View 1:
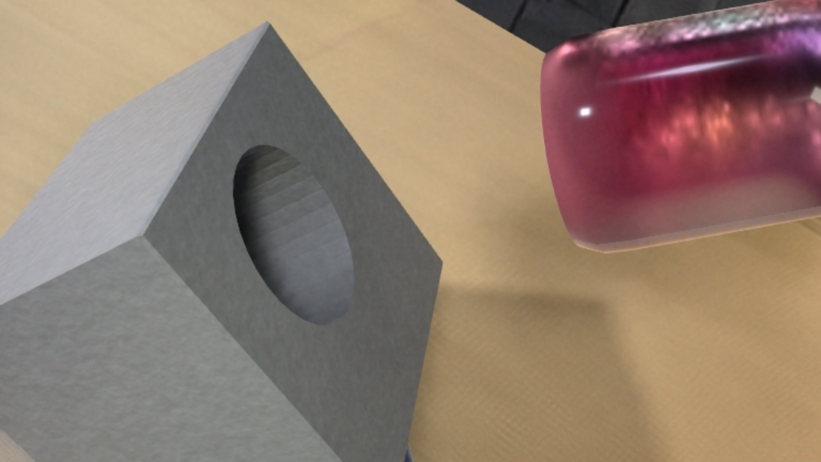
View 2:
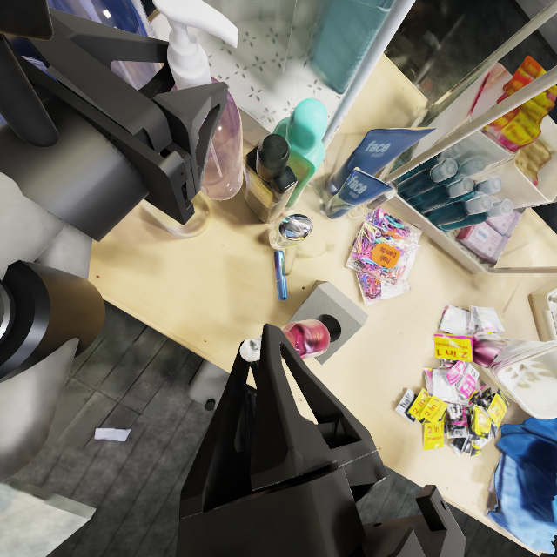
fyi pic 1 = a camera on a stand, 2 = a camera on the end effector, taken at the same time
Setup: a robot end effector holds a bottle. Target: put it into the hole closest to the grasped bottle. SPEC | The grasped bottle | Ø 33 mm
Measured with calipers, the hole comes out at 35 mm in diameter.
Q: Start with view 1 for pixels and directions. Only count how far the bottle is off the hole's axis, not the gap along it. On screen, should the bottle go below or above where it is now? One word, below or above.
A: above

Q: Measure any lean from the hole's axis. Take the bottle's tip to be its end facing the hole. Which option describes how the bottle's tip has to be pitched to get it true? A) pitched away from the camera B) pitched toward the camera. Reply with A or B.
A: A

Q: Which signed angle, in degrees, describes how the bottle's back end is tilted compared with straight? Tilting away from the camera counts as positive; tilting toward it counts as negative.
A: +3.6°

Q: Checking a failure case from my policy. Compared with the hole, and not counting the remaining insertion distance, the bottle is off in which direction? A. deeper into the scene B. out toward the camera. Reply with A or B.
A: B

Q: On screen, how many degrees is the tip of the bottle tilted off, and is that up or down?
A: 14.2°, up

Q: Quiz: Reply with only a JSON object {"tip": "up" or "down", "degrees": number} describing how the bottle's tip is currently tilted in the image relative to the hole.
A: {"tip": "up", "degrees": 14.2}

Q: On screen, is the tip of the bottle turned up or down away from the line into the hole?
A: up
